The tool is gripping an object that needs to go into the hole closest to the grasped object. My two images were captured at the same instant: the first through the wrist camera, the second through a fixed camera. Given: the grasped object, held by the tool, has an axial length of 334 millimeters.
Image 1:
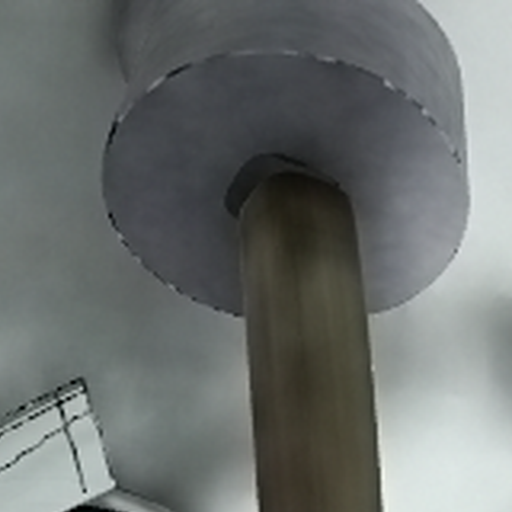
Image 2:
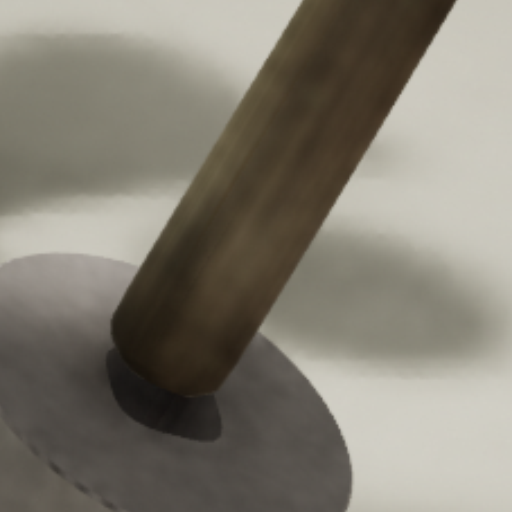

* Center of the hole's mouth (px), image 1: (283, 198)
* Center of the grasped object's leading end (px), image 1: (295, 199)
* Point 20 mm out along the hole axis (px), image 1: (275, 254)
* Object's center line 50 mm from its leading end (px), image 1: (311, 392)
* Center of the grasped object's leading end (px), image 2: (155, 368)
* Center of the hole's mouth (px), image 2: (164, 393)
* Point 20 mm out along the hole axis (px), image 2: (222, 299)
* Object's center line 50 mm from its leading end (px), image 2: (317, 102)
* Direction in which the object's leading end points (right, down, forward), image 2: [-0.51, 0.82, 0.28]
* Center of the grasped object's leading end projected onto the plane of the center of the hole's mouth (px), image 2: (146, 384)
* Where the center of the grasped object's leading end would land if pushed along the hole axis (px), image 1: (296, 190)
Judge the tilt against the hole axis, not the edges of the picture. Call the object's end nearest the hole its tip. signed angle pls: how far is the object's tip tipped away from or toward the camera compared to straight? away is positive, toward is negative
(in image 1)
-8°
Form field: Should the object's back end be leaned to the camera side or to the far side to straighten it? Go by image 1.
The back end should be leaned 8° to the camera side.
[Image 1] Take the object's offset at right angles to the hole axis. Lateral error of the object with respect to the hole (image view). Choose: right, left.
Right
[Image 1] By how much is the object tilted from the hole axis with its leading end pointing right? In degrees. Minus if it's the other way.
-8
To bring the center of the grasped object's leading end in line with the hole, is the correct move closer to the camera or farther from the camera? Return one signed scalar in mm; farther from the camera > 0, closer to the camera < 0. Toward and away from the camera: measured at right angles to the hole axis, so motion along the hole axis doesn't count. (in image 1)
2.4
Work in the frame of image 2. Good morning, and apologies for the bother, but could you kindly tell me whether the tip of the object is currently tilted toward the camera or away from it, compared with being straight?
Toward
